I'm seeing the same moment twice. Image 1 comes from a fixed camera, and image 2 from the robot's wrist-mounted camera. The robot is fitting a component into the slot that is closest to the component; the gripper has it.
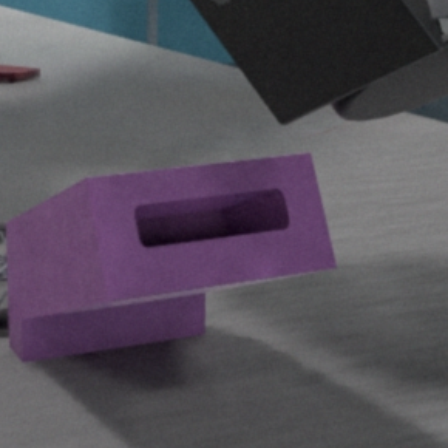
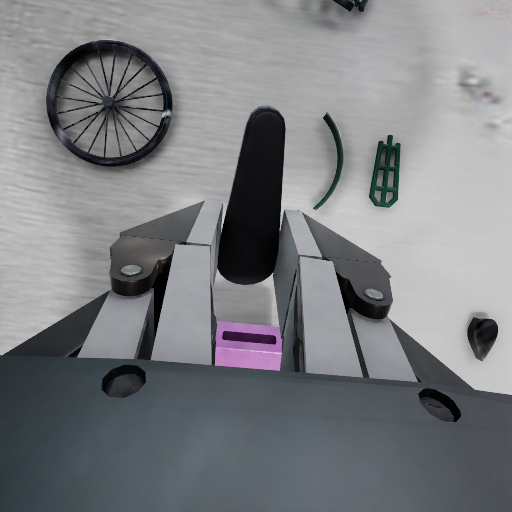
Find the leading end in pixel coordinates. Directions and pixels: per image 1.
(373, 106)

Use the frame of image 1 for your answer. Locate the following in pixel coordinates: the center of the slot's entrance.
(213, 217)

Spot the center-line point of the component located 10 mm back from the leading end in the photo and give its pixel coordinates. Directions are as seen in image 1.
(422, 65)

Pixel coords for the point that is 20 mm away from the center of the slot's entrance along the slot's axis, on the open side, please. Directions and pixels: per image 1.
(286, 193)

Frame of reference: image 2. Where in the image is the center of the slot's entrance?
(249, 337)

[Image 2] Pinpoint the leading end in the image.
(243, 282)

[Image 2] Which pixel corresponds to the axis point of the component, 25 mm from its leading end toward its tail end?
(250, 230)

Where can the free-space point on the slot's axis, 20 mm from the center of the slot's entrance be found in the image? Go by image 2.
(254, 301)

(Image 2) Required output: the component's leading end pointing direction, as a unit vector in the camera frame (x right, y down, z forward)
[-0.12, 0.78, 0.61]

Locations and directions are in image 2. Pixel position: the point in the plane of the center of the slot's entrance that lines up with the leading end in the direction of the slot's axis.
(236, 347)

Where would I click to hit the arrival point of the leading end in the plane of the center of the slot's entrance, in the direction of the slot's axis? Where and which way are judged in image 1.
(235, 165)

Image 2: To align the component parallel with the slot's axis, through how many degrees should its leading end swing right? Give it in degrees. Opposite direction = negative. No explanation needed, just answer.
1

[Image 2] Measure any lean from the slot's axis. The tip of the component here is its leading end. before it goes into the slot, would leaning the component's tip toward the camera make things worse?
no

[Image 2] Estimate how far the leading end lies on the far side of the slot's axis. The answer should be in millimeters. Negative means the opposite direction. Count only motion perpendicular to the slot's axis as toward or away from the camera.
-7.8

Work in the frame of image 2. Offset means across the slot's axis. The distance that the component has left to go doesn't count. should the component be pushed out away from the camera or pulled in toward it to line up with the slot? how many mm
pushed out away from the camera, 7.8 mm

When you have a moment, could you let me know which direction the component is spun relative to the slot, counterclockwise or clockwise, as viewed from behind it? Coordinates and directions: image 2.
Counterclockwise

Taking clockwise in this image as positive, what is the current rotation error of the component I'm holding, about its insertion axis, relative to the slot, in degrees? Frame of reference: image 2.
-6°
